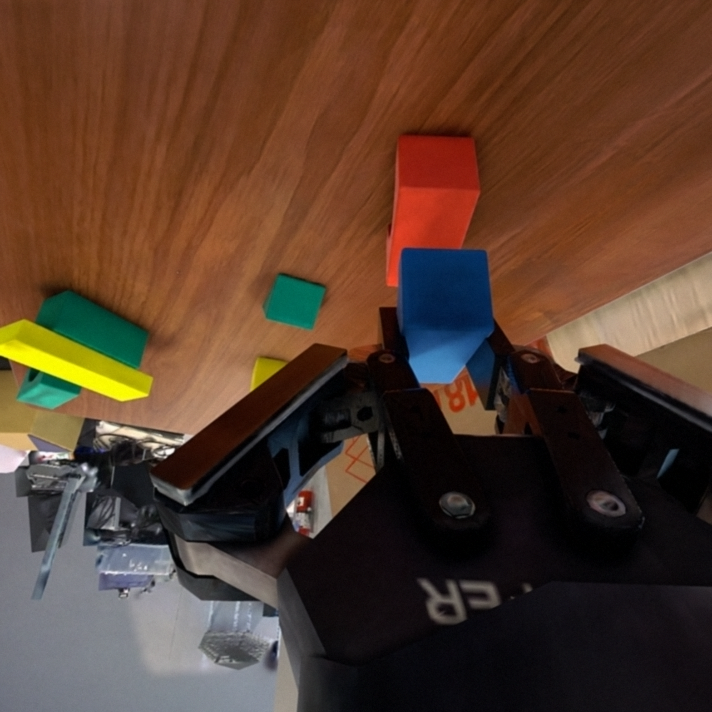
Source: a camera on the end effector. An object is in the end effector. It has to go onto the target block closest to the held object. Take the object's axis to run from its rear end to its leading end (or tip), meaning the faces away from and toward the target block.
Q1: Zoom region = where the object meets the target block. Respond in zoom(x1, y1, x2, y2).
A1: zoom(260, 130, 560, 430)
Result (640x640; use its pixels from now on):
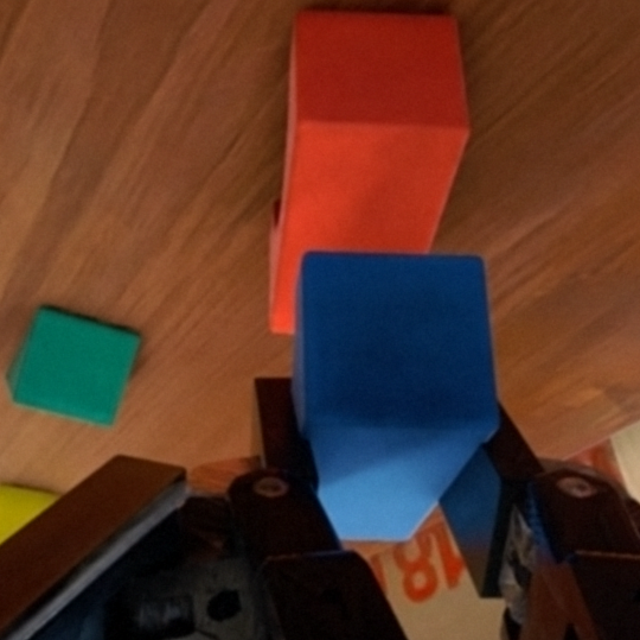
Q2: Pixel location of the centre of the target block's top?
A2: (356, 247)
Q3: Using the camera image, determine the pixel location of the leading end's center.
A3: (359, 341)
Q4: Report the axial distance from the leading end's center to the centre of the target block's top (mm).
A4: 22.4 mm
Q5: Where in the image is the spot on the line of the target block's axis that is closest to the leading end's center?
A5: (360, 342)
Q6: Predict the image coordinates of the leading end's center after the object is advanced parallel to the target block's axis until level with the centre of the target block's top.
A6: (355, 246)
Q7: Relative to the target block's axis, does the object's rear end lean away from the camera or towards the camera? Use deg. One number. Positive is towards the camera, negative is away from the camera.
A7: -6.9
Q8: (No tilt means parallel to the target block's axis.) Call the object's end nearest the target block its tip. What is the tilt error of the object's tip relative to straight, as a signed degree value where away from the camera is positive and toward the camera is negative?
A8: -6.9°
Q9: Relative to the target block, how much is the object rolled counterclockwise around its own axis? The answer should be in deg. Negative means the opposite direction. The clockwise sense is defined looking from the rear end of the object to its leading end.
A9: -0.6
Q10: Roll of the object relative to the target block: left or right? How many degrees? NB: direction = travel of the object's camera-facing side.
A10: Right, 0.6°
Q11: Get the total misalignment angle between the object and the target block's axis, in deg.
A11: 6.9°
